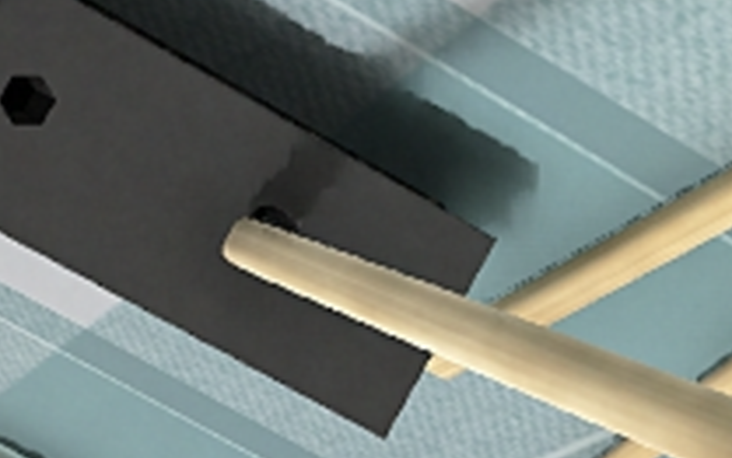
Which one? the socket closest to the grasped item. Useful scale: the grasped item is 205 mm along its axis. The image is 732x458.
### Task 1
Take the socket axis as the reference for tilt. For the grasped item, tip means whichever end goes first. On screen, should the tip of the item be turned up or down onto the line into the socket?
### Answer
up
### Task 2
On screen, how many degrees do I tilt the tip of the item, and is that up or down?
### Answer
2°, up
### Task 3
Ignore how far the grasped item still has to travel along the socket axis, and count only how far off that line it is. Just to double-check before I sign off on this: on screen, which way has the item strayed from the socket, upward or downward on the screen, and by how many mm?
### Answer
Downward, 0.6 mm
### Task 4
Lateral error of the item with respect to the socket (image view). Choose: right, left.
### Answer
Left
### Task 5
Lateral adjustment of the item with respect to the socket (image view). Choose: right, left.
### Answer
Right
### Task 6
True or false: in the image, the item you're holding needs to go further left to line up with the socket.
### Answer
False
